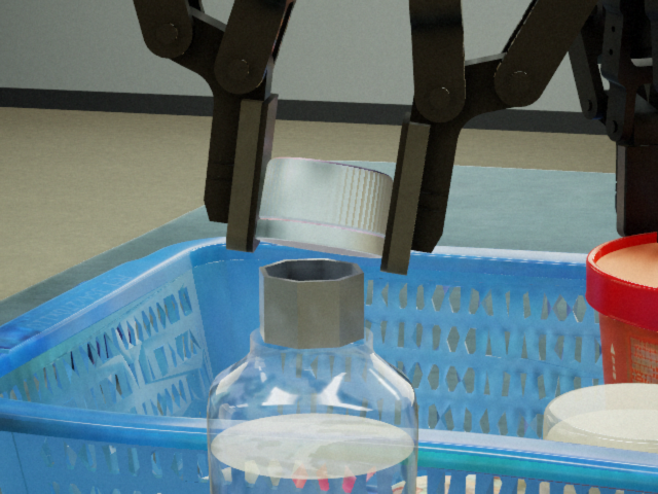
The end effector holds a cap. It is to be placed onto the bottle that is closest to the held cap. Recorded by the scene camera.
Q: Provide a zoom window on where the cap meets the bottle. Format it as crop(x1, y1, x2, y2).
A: crop(230, 90, 470, 330)
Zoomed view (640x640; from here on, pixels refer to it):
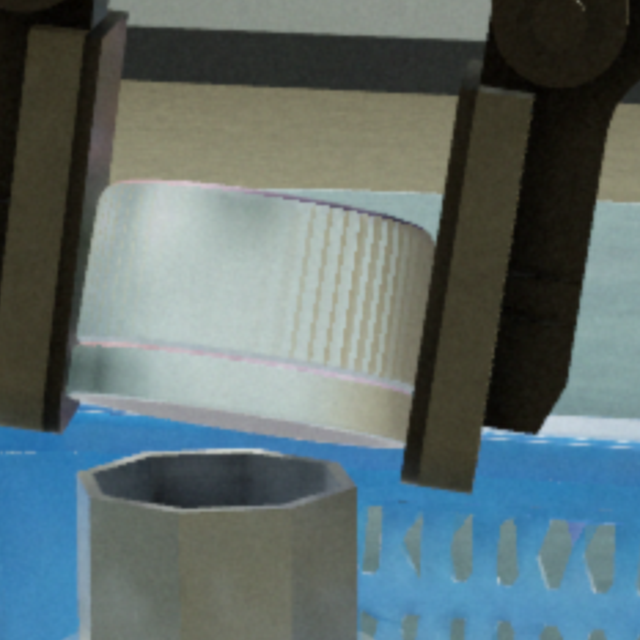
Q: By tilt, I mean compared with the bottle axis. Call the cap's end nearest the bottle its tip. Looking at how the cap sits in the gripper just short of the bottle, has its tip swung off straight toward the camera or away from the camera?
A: Its tip has swung 15.6° toward the camera.
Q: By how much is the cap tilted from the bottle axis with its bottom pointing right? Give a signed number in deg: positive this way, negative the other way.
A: -9.1
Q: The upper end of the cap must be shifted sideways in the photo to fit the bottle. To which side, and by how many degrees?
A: Left, 9.1°
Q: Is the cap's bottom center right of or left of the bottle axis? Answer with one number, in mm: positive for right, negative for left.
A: 2
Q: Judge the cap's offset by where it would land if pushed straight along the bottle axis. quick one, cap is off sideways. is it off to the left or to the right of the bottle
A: to the right
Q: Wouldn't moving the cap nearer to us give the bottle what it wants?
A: No
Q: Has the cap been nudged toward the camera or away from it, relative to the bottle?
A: Toward it
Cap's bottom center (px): (237, 421)
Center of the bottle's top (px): (215, 479)
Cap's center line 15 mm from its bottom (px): (261, 262)
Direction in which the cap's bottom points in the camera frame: [-0.15, 0.99, -0.06]
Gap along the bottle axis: 7 mm
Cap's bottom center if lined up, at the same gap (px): (215, 408)
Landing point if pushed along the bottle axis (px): (238, 493)
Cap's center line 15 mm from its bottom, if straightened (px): (236, 262)
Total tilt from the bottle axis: 18.0°
